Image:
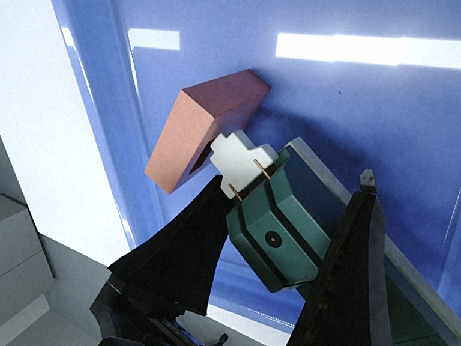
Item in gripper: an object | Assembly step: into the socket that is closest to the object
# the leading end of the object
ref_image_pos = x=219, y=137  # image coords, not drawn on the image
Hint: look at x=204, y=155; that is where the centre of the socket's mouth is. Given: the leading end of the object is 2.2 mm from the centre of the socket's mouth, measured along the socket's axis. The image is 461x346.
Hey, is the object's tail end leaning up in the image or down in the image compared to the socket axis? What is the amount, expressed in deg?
Down, 10°

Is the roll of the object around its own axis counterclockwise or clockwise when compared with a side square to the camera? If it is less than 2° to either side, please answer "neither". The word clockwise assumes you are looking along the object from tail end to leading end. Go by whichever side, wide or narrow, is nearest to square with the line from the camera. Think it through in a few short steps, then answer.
Across its leading end, its midline runs from x=213, y=144 to x=225, y=130
Square to the camera, that would run from x=211, y=144 to x=227, y=131
So it's rolled about 34° counterclockwise
Answer: Counterclockwise

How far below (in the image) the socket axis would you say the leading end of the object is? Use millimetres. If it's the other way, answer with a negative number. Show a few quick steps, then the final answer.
Leading end at x=219, y=137, socket at x=204, y=155
Gap along the axis ≈ 2.2 mm
Pushed straight in, it lands at x=216, y=134
Its miss has a component of 23.0 px up in the image
Scale that way ≈ 1.99 px/mm
Offset = 23.0 / 1.99 = 11.6 mm
Answer: -11.6

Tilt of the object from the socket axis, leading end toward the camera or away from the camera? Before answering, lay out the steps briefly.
If it were straight, the object would be seen about 78° from end-on
It's seen about 75° from end-on
Its tail end leans 78 - 75 = 3° toward the camera, so its leading end points away from the camera
Answer: Away
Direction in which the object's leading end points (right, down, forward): [-0.63, -0.77, 0.14]
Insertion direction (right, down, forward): [-0.75, -0.65, 0.09]
